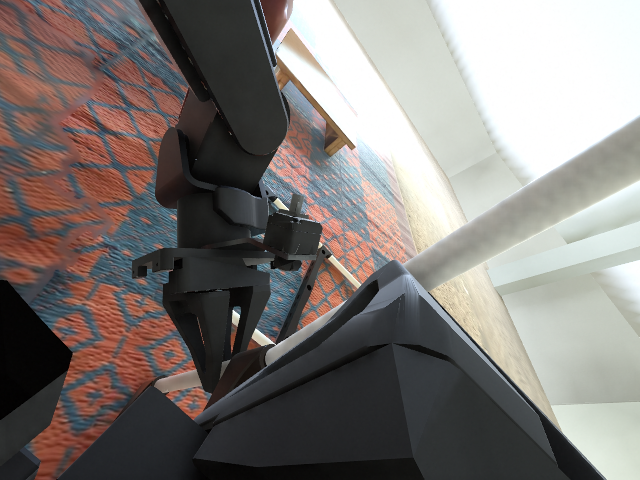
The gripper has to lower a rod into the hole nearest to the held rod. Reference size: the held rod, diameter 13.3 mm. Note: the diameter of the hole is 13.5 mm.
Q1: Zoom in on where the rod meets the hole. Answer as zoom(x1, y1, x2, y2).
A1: zoom(230, 310, 330, 410)
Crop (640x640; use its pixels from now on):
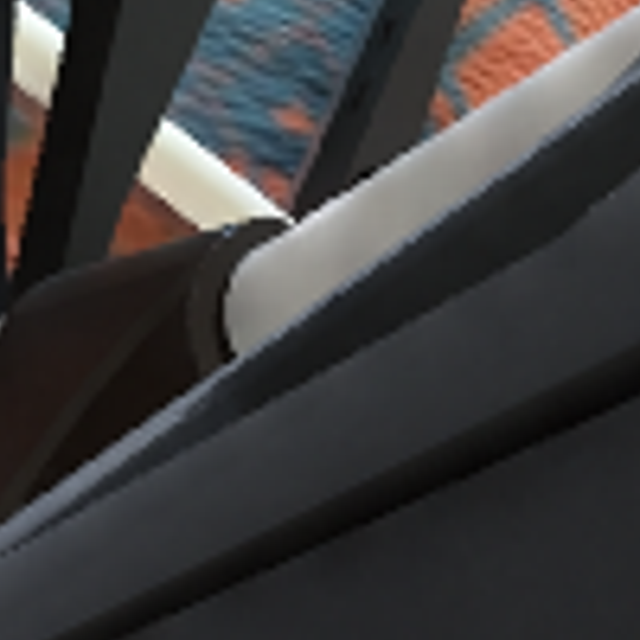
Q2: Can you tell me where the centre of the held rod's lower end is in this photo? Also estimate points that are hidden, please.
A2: (287, 314)
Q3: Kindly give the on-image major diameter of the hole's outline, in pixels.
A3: 152
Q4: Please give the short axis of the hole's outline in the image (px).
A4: 111
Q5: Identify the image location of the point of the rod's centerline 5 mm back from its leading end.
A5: (313, 299)
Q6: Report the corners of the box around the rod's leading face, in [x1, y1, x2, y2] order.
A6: [225, 243, 346, 389]
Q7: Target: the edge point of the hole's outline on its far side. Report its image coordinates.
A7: (324, 307)
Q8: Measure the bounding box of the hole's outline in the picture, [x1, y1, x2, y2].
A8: [214, 246, 324, 398]
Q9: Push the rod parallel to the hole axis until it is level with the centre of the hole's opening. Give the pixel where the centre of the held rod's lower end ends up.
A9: (269, 319)
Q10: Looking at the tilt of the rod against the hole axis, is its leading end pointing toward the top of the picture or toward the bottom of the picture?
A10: down
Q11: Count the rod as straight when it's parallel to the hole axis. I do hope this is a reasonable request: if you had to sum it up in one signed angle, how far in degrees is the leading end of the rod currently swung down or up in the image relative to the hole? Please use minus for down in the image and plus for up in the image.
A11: -9°
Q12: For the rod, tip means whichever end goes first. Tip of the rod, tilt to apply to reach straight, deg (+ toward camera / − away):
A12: 7°
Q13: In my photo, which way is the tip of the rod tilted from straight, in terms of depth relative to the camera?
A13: Away from the camera
